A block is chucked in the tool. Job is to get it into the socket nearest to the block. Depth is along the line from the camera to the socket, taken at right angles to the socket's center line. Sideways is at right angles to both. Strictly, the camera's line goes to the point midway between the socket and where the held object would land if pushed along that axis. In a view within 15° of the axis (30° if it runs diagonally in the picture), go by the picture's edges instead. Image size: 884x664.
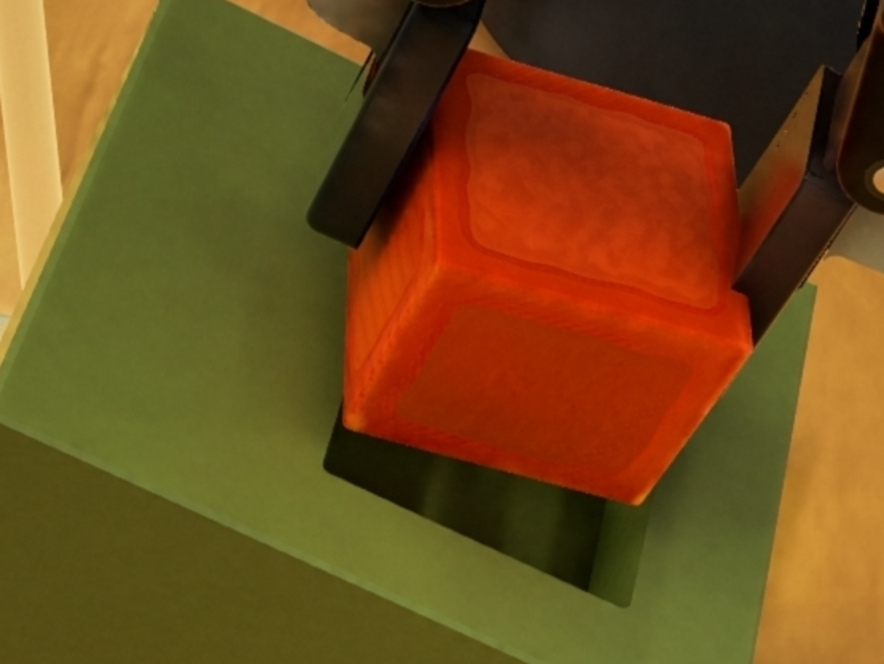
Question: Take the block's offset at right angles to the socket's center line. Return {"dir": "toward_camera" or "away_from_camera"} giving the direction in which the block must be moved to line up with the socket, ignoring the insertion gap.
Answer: {"dir": "toward_camera"}
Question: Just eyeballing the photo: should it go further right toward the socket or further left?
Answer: It should go further right.
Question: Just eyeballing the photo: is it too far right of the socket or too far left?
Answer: It's too far left.
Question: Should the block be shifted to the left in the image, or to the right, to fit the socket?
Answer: It should be shifted to the right.
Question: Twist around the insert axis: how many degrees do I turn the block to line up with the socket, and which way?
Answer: 12.4°, clockwise
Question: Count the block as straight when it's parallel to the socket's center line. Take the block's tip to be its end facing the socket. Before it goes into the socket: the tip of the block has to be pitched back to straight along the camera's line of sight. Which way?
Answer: Toward the lens
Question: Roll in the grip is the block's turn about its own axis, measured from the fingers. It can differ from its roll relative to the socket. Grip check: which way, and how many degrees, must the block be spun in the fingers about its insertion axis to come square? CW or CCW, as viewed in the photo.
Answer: CW 12.0°
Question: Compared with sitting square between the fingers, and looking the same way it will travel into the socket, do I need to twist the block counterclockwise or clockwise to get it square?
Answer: clockwise
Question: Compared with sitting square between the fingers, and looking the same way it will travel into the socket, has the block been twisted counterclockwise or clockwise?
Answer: counterclockwise
